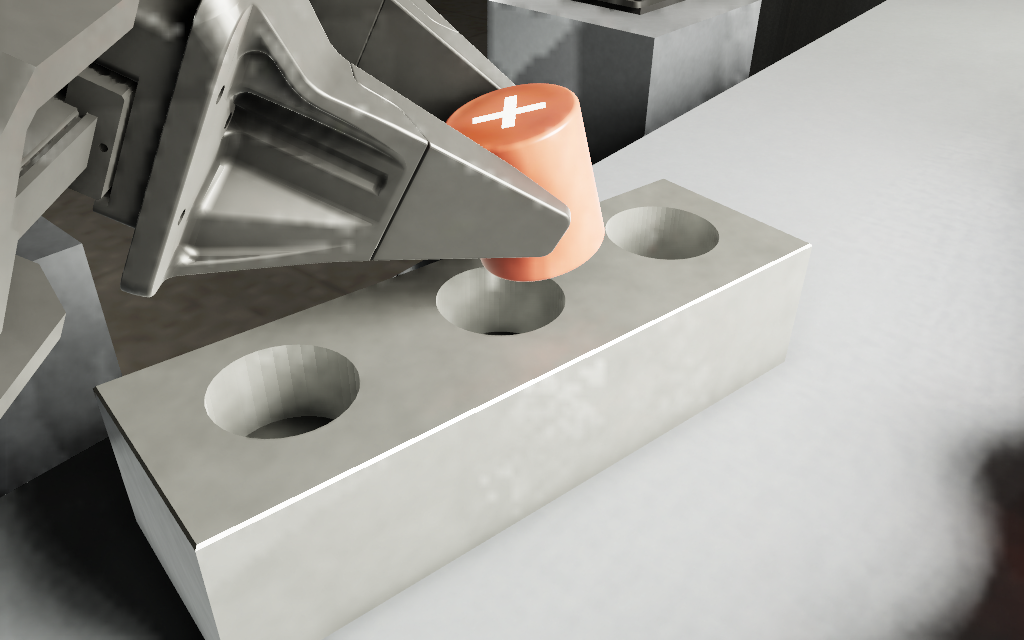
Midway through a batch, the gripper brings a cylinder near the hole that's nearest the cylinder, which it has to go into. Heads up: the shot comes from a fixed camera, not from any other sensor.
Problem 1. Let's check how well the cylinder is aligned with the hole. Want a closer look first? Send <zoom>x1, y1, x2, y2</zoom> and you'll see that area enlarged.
<zoom>390, 120, 700, 430</zoom>
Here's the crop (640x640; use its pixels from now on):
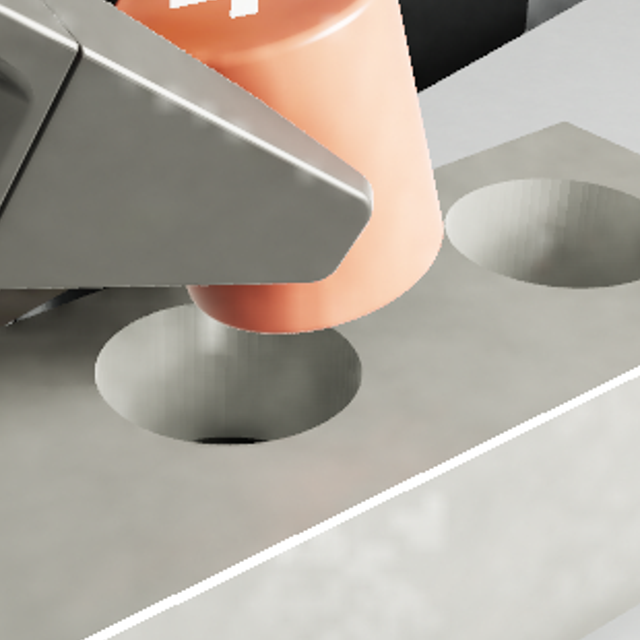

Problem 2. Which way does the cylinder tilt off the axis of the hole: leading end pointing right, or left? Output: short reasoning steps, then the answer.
Leading end at (315, 257)
20 mm back along its center line: (276, 97)
If it were straight, that would be at (321, 86)
The difference has a component of 45.0 px left
At about 9.75 px/mm, that's 45.0 / 9.75 = 4.6 mm
Its upper end leans asin(4.6 / 20) = 13° that way, so its leading end points right
Final answer: right

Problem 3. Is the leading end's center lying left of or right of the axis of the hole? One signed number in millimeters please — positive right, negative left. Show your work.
Leading end at (315, 257), hole at (228, 368)
Gap along the axis ≈ 11.3 mm
Pushed straight in, it lands at (311, 345)
Its miss has a component of 82.5 px right
Scale that way ≈ 8.96 px/mm
Offset = 82.5 / 8.96 = 9.2 mm
Final answer: 9.2

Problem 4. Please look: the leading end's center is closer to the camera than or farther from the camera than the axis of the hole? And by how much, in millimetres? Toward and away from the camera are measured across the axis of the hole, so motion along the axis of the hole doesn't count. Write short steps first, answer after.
Leading end at (315, 257), hole at (228, 368)
Gap along the axis ≈ 11.3 mm
Pushed straight in, it lands at (311, 345)
Its miss has a component of 24.4 px farther from the camera
Scale that way ≈ 4.72 px/mm
Offset = 24.4 / 4.72 = 5.2 mm
Final answer: farther, 5.2 mm

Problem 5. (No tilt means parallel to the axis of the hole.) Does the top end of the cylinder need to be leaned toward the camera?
No

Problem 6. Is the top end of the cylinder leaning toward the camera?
Yes
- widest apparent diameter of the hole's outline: 267 px
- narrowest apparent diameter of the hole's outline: 143 px
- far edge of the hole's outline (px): (232, 300)
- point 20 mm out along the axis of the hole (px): (229, 205)
